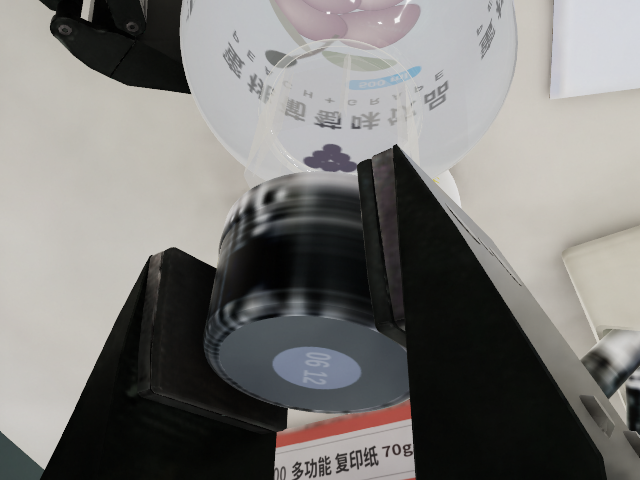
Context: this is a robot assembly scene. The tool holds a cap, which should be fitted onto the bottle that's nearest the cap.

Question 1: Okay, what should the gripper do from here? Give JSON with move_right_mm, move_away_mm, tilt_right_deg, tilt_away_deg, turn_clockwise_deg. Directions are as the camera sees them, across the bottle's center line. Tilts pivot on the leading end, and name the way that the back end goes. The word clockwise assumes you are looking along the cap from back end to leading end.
{"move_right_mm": -0.4, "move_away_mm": -6.9, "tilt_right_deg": 1, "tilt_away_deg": -8, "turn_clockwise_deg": 0}

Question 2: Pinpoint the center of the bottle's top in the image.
(332, 185)

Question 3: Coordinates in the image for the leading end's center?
(329, 246)

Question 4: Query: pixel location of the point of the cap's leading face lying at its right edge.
(437, 257)

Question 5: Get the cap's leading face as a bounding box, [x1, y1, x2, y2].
[224, 169, 438, 305]

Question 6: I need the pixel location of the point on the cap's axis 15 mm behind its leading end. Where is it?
(319, 333)

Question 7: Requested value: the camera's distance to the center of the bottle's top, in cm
9.3 cm

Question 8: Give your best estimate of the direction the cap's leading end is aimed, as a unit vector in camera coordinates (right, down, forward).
[0.10, -0.77, 0.62]

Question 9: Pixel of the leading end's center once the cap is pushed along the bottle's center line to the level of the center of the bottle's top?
(332, 221)
